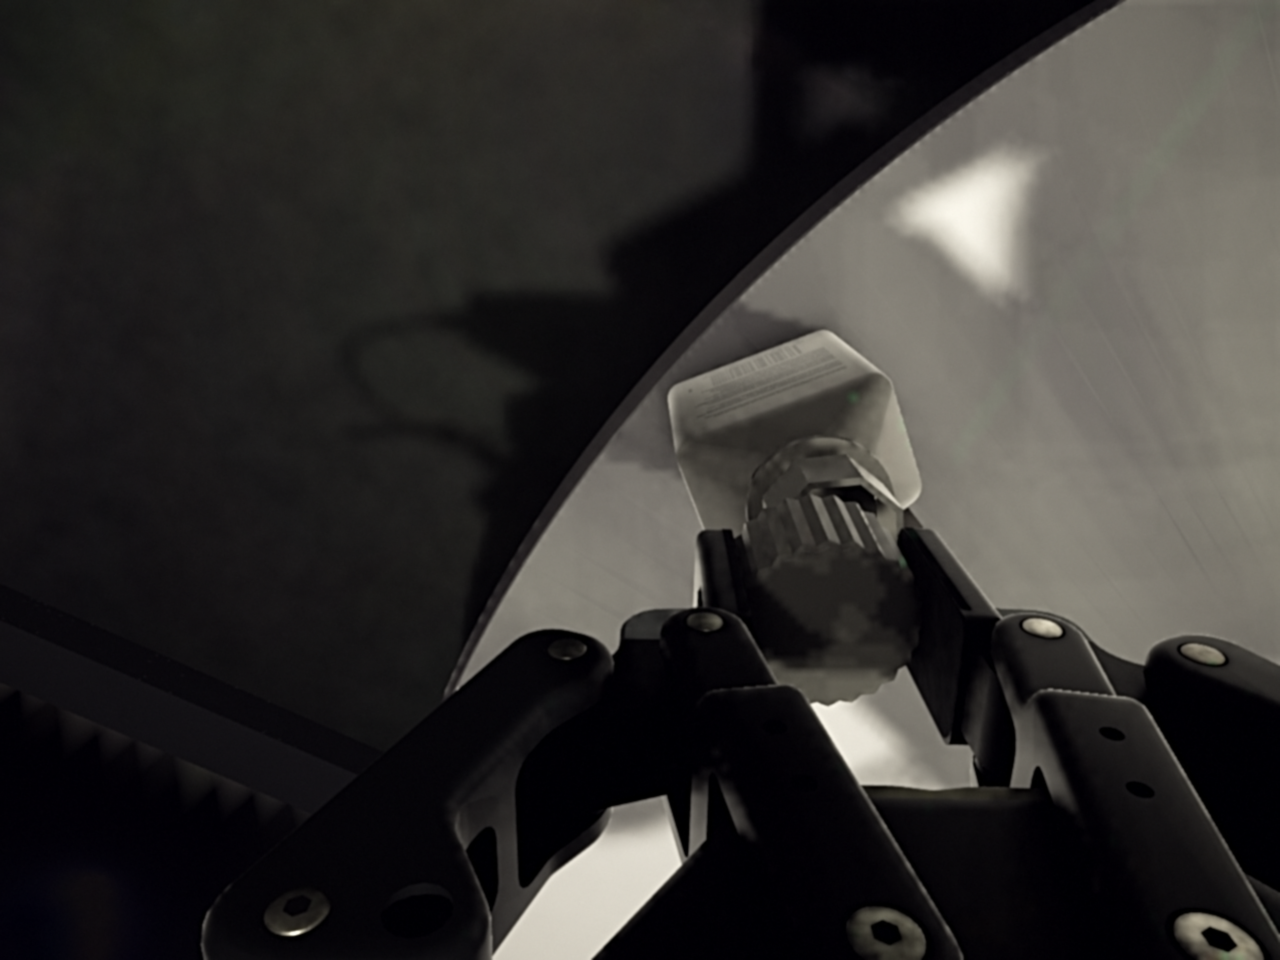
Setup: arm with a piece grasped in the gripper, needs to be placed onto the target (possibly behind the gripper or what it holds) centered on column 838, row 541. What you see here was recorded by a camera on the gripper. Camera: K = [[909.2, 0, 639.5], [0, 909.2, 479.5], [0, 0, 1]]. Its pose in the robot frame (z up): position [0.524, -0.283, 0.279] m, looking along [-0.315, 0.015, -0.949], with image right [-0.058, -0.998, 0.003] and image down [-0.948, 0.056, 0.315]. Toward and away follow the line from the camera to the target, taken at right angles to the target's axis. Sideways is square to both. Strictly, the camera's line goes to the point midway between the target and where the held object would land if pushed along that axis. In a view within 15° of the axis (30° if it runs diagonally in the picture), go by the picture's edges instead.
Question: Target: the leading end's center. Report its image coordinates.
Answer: (809, 575)

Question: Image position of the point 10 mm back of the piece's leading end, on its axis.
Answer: (819, 602)

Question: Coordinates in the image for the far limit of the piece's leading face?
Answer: (844, 642)

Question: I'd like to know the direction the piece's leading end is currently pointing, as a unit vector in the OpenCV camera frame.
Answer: [0.00, -0.38, 0.92]

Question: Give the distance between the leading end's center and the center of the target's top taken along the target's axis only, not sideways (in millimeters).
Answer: 12.3

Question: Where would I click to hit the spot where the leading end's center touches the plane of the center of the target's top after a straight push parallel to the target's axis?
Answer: (798, 549)

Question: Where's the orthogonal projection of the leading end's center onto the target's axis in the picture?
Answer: (852, 566)

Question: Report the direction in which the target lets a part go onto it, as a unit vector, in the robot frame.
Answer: [0.00, 0.00, -1.00]

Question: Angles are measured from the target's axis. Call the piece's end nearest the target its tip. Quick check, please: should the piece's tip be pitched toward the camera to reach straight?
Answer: No

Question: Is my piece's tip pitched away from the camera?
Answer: No.

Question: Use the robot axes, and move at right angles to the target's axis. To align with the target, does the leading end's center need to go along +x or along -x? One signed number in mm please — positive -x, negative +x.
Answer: -1.2

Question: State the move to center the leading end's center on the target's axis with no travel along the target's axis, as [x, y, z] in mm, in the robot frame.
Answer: [1.2, -8.0, 0.0]

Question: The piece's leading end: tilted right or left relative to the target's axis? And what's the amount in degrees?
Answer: 2 degrees right

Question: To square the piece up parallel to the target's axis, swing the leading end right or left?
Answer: left

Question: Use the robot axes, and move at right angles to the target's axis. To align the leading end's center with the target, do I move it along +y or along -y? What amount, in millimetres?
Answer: 8.0 mm -y
